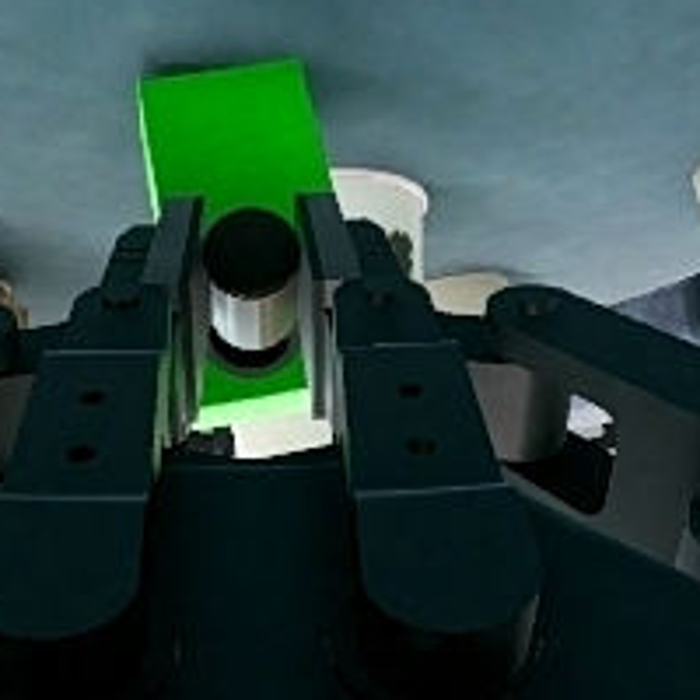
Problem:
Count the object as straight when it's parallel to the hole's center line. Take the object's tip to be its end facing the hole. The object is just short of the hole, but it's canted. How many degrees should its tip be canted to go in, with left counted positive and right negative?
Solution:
+4°
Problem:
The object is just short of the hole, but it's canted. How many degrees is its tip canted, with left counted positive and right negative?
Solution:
-4°
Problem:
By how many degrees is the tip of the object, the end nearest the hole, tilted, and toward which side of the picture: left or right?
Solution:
4° to the right
